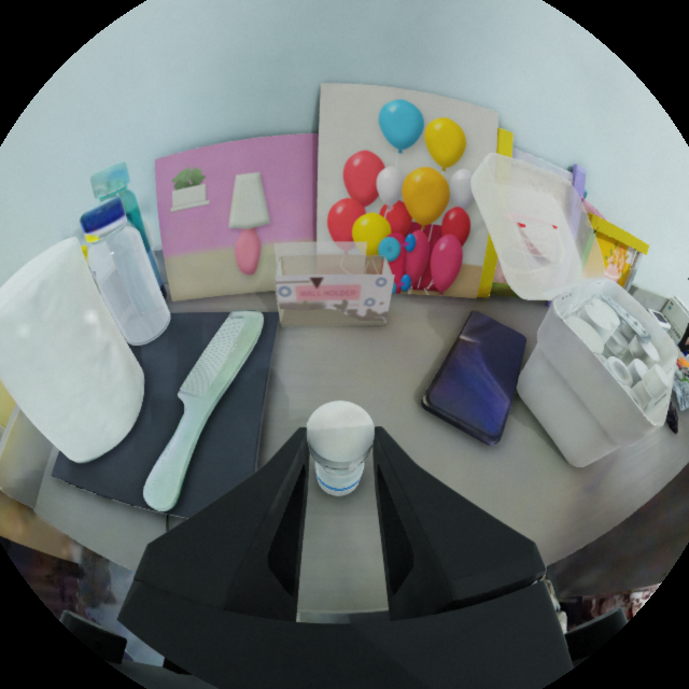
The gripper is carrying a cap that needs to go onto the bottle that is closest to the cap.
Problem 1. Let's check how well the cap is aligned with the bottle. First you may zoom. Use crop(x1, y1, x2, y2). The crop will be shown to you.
crop(280, 370, 420, 510)
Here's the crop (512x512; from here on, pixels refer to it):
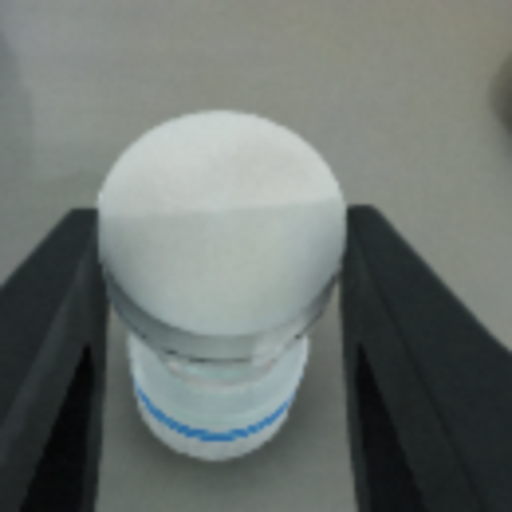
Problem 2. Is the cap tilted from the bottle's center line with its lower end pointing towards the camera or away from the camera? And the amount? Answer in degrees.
away, 2°
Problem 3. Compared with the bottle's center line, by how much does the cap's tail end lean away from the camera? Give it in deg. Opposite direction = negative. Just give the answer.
-2
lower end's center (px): (219, 257)
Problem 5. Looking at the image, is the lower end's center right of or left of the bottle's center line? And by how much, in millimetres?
left, 0.7 mm
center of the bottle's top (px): (220, 322)
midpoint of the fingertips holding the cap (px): (223, 250)
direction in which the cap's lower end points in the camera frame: [-0.04, 0.66, 0.75]
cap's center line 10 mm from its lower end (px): (221, 224)
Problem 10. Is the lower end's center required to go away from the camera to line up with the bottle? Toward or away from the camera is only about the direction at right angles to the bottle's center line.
yes
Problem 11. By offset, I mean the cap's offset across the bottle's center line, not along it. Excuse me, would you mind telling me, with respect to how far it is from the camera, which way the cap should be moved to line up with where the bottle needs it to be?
Farther from the camera
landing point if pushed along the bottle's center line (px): (213, 356)
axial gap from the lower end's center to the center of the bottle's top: 39.2 mm
